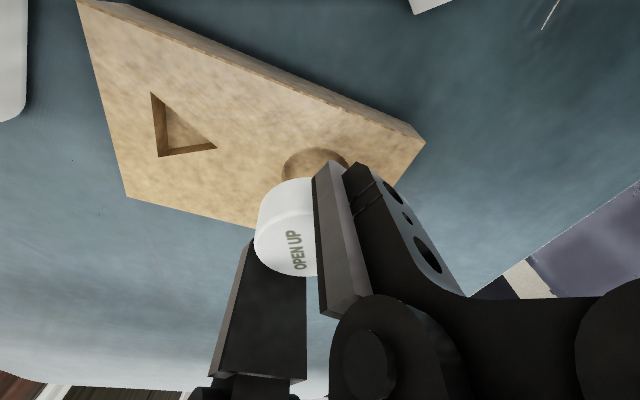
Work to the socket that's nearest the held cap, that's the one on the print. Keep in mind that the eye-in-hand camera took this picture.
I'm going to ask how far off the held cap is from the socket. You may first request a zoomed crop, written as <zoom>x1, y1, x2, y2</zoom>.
<zoom>230, 60, 470, 300</zoom>
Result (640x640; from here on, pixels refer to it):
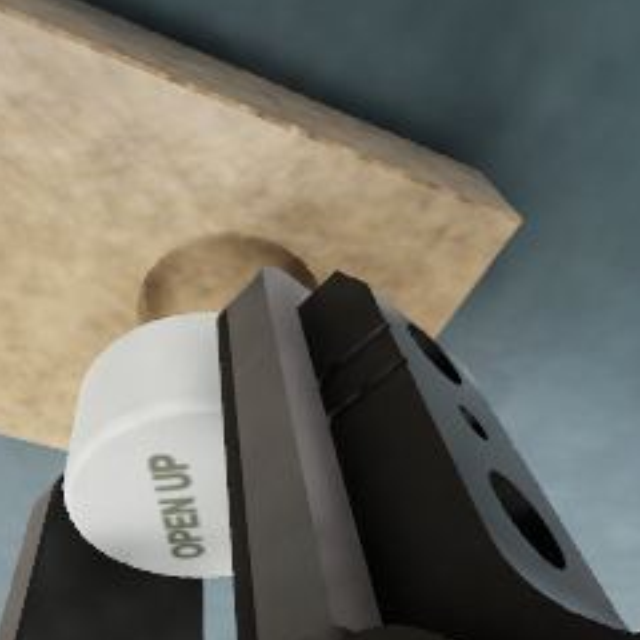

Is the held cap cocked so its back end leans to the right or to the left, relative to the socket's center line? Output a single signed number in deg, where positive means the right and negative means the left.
4.6

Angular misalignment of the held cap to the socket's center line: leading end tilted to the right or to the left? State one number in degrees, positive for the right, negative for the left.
-4.6

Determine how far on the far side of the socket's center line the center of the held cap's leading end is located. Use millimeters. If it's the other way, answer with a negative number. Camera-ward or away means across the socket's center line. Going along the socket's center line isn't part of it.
-7.4

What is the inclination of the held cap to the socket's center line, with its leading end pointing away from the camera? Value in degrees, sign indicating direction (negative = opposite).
-1.0

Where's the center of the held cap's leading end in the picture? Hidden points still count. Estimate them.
(206, 414)

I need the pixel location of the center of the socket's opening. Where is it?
(230, 319)

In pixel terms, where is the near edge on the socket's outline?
(236, 232)

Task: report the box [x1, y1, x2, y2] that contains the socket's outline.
[136, 233, 324, 389]

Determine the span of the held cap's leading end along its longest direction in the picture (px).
250 px

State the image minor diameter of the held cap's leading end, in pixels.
179 px

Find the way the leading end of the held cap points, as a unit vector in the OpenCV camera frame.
[-0.07, -0.65, 0.76]

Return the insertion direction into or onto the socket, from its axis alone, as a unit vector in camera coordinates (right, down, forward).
[0.01, -0.63, 0.77]

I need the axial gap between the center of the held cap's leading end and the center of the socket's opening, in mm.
32.3 mm

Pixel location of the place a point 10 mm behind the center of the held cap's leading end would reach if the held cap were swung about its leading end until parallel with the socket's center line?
(201, 476)

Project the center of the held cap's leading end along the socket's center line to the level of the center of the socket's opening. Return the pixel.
(217, 282)
